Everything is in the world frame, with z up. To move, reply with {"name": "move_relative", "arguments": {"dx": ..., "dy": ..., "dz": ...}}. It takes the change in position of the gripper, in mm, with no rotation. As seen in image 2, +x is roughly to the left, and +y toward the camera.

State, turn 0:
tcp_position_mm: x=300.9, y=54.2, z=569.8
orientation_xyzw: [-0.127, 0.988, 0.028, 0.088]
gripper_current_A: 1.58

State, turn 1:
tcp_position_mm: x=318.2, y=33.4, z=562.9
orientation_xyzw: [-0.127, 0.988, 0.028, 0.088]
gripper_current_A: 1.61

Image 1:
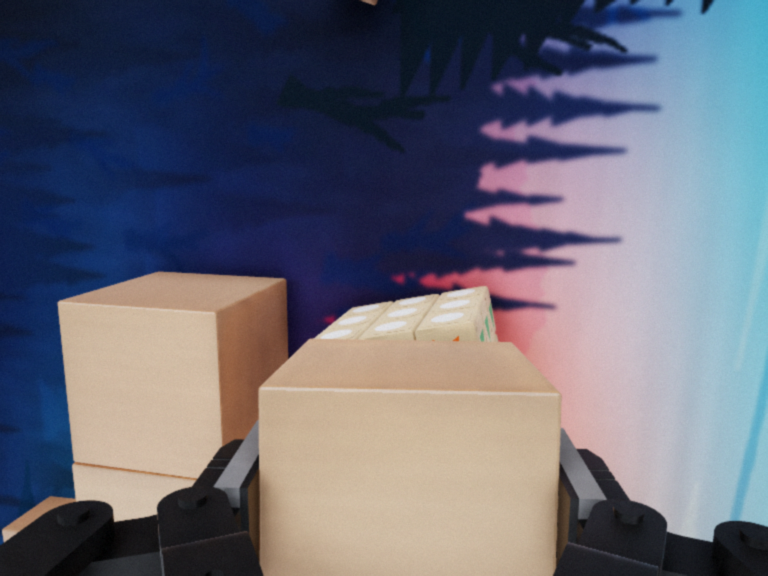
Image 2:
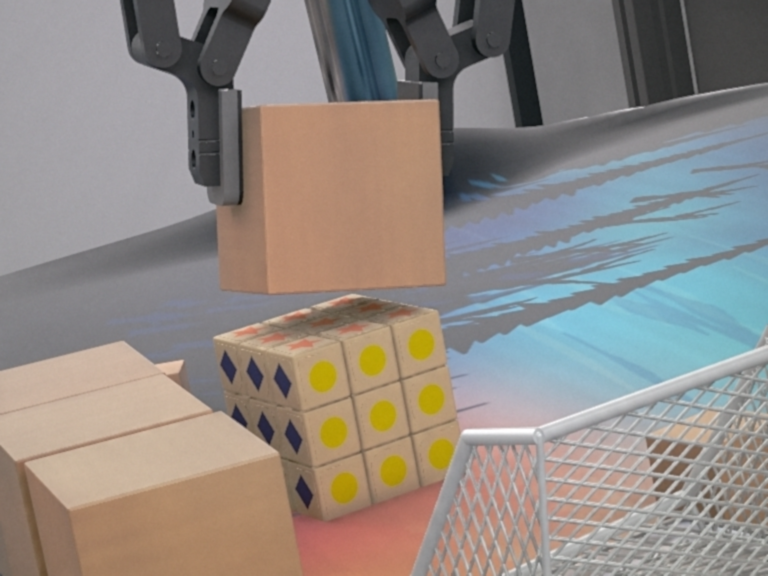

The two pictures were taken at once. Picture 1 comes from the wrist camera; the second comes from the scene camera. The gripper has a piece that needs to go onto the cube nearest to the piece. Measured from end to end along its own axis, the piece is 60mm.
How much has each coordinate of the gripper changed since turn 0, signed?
x=17.3, y=-20.8, z=-6.9

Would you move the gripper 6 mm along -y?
{"name": "move_relative", "arguments": {"dx": 0.0, "dy": -6.0, "dz": 0.0}}
